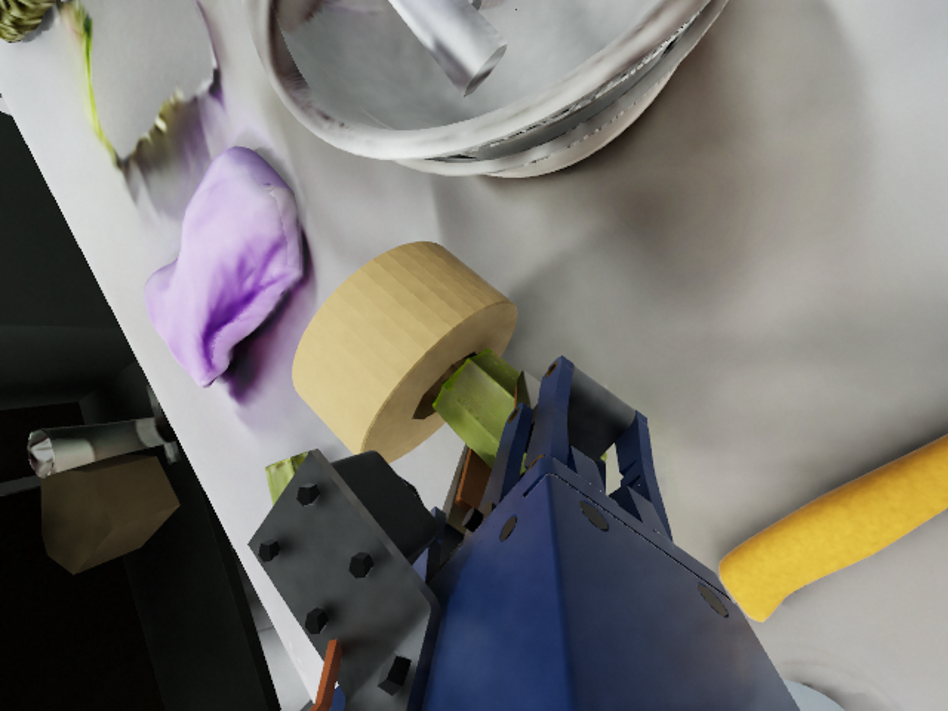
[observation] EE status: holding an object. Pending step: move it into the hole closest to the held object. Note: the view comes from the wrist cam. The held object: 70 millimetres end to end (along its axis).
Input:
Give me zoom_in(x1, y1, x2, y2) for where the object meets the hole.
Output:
zoom_in(370, 300, 520, 450)
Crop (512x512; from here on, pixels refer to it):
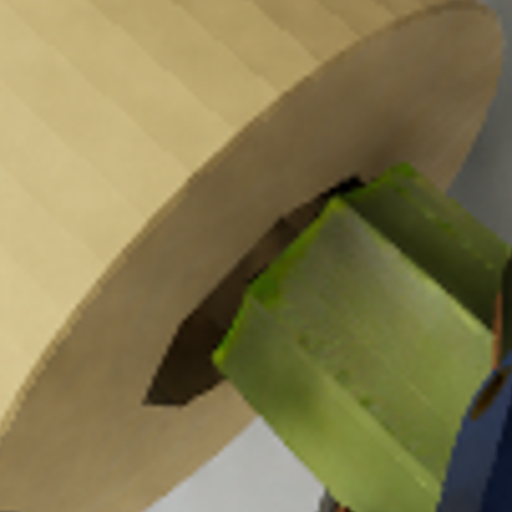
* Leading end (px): (315, 268)
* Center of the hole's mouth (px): (263, 299)
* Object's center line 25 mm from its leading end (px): (445, 392)
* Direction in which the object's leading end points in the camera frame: [-0.70, -0.64, 0.32]
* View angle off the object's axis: 72.2°
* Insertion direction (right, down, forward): [-0.72, -0.63, 0.28]
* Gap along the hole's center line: 1.6 mm
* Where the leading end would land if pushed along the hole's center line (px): (307, 261)

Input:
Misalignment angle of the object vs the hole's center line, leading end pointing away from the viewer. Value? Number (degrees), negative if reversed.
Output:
2.6

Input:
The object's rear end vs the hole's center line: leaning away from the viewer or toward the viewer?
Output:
Toward

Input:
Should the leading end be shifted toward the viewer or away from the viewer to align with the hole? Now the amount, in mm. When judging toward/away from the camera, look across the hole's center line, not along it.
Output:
Hard to tell from this view: somewhere between 7.0 mm toward and 4.0 mm away. I'd look again from closer, or from another side.

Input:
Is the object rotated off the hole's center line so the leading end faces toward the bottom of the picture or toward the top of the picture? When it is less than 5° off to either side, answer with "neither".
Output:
neither
